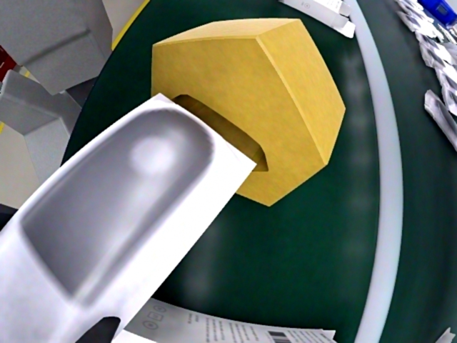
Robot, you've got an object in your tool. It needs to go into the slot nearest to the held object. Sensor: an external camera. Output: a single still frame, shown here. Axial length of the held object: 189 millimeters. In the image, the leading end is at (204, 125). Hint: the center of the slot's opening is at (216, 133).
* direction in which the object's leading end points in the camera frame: [0.55, -0.64, 0.54]
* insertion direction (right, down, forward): [0.54, -0.67, 0.51]
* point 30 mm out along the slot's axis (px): (170, 179)
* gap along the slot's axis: 4 mm
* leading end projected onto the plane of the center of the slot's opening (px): (209, 120)
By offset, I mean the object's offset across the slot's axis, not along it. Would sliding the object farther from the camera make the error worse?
No
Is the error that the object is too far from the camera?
No
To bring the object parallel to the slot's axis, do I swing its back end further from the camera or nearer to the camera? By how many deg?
further, 1°
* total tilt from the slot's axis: 2°
